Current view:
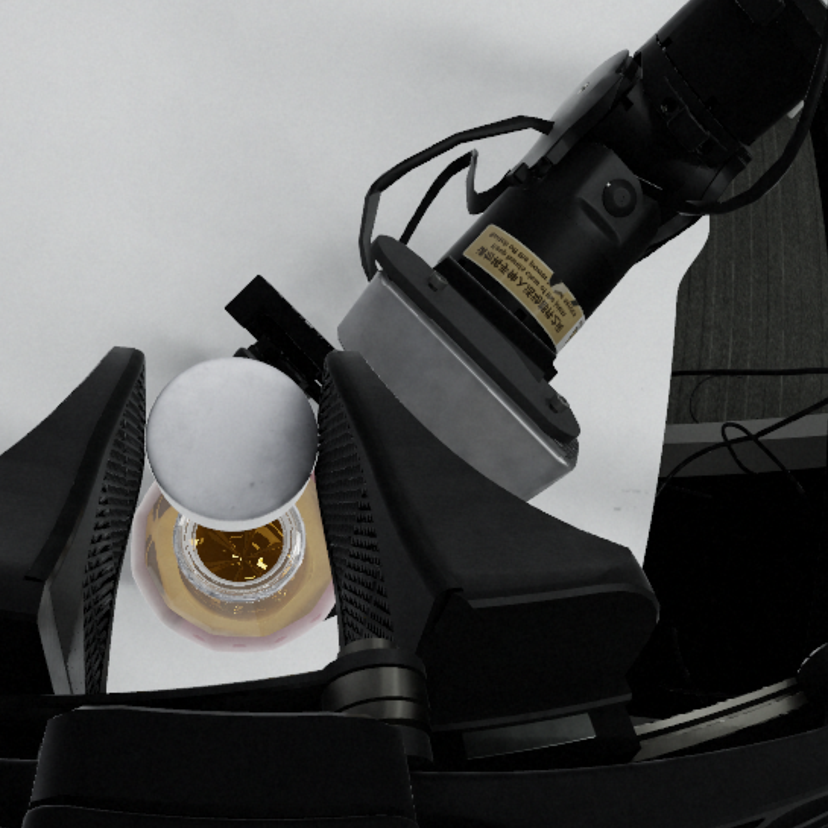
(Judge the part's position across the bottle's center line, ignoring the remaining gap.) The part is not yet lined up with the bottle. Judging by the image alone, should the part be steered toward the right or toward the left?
Toward the right
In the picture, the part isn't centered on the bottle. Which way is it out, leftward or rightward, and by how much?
Leftward, 0.8 mm
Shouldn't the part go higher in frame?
No
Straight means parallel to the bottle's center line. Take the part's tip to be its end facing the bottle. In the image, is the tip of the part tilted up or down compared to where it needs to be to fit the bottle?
down
